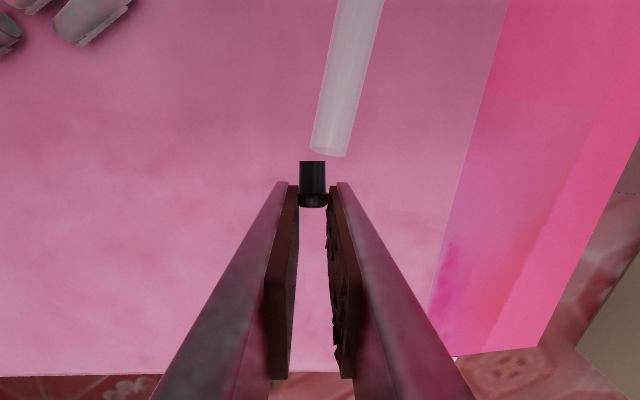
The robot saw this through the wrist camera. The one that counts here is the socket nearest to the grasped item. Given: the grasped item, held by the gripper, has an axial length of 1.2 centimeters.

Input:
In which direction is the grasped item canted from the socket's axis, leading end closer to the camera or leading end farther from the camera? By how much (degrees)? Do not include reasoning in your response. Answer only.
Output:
13.8° farther

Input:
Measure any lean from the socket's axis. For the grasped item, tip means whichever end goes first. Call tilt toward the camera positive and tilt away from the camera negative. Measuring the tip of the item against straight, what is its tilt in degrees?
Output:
-13.8°

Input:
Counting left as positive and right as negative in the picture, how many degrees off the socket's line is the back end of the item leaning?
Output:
-12.4°

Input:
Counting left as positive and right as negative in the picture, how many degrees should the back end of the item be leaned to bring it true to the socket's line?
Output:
12.4°
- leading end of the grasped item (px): [312, 160]
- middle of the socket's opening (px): [327, 151]
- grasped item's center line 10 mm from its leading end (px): [312, 198]
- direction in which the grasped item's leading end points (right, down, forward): [0.00, -0.99, -0.15]
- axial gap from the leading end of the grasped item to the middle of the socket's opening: 3.3 mm
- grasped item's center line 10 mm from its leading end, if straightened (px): [305, 195]
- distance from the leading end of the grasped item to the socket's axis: 3.4 mm
